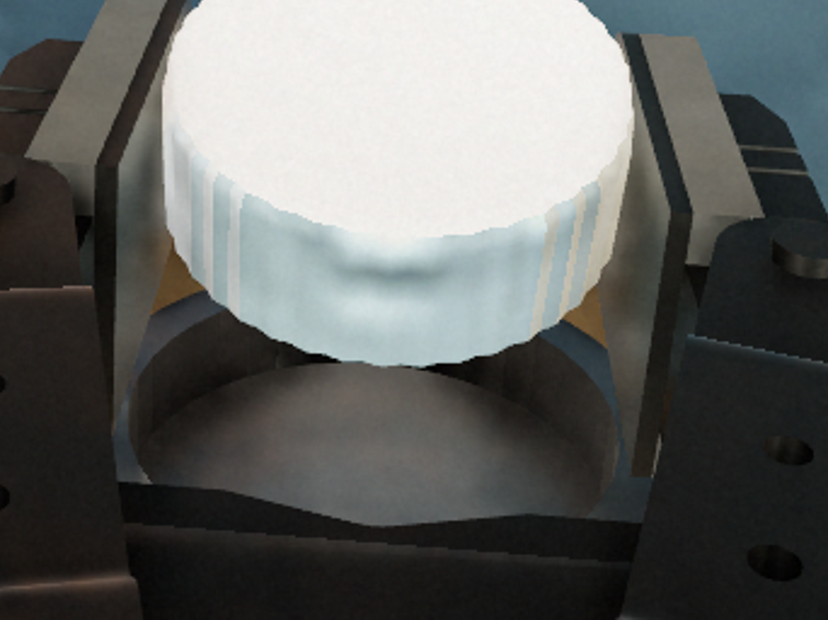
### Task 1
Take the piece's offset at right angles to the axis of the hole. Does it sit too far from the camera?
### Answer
Yes.

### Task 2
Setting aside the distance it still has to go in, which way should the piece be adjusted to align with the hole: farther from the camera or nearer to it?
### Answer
Nearer

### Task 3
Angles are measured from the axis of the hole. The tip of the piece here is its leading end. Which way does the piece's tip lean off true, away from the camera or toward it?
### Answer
Away

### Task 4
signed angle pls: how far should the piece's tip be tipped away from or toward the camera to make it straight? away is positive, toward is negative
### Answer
-15.8°
